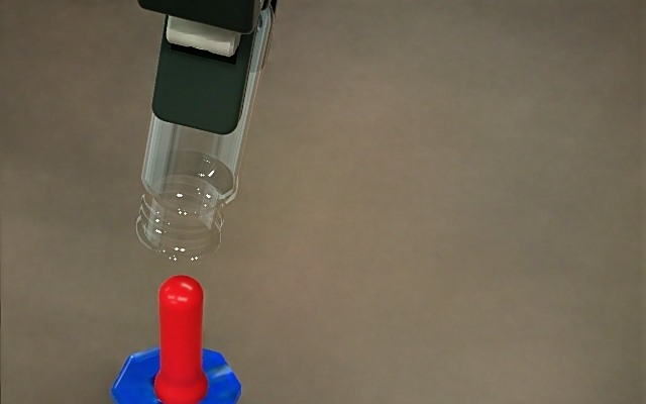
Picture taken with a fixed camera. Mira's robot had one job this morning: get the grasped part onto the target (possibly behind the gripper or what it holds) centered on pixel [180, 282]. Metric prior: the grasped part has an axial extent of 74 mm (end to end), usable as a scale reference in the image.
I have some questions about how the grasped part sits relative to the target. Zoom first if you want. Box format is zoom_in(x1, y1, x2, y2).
zoom_in(70, 130, 310, 370)
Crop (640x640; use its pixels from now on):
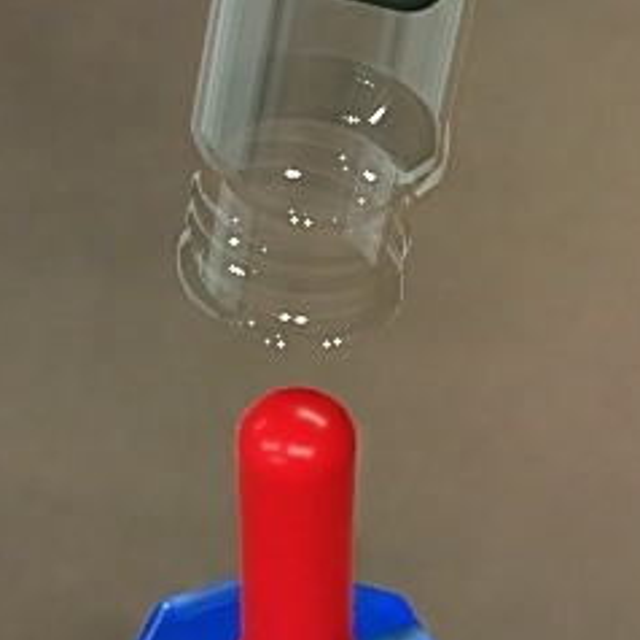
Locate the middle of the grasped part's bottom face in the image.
(288, 283)
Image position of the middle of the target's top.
(296, 407)
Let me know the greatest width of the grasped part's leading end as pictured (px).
231
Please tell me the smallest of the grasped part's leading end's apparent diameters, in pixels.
140
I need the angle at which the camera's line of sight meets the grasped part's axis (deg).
52.7
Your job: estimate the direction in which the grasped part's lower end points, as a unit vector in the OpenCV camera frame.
[-0.19, 0.79, 0.58]
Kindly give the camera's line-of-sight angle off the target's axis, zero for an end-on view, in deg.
45.8
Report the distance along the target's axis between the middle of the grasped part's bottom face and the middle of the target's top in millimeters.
24.6 mm
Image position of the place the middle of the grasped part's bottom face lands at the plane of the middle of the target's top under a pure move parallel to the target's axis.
(289, 457)
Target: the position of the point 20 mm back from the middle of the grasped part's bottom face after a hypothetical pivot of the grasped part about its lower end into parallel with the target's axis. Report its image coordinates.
(287, 134)
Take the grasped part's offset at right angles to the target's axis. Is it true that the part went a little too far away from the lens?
No
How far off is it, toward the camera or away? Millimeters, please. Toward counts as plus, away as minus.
+7.4 mm
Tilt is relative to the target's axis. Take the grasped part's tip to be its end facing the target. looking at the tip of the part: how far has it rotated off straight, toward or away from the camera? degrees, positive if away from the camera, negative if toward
-5.2°
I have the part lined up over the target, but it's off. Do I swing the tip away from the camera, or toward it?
Away from the camera.
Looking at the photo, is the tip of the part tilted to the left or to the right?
To the left.
